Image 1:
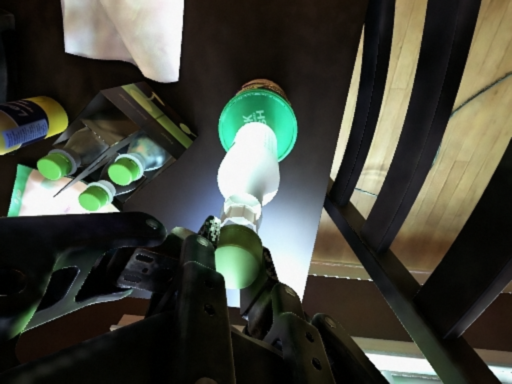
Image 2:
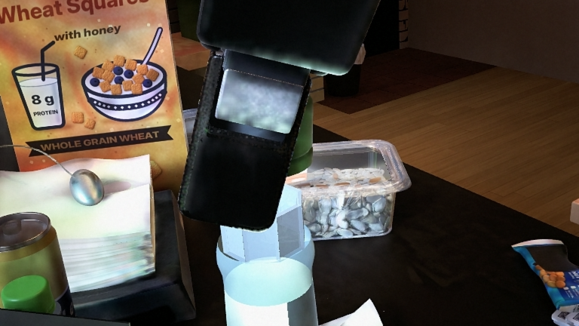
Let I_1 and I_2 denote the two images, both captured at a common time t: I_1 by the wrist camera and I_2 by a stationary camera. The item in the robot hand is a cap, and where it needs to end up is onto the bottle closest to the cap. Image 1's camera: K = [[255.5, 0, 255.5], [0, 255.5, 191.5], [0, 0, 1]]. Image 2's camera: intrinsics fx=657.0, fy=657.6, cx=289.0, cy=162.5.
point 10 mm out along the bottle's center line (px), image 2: (257, 163)
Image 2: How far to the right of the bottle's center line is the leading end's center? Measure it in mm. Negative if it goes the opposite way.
0
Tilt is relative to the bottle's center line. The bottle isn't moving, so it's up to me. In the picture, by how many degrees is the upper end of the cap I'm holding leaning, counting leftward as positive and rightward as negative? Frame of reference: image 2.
-4°
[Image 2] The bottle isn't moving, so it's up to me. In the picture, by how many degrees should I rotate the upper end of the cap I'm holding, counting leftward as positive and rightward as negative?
4°
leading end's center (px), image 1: (236, 246)
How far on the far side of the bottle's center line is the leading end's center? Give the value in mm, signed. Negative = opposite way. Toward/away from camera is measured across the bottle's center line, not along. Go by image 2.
-1
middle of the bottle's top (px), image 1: (237, 232)
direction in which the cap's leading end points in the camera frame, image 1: [0.05, -0.42, 0.91]
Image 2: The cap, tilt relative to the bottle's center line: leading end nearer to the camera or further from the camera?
nearer
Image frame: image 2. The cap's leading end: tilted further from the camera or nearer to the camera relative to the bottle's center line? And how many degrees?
2 degrees nearer
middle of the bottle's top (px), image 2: (260, 199)
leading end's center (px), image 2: (257, 159)
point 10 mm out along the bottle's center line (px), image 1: (235, 245)
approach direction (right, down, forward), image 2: [0.07, 0.92, 0.39]
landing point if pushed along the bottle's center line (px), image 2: (261, 200)
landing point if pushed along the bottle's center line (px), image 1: (238, 233)
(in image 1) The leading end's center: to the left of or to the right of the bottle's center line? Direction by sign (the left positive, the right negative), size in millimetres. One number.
-1
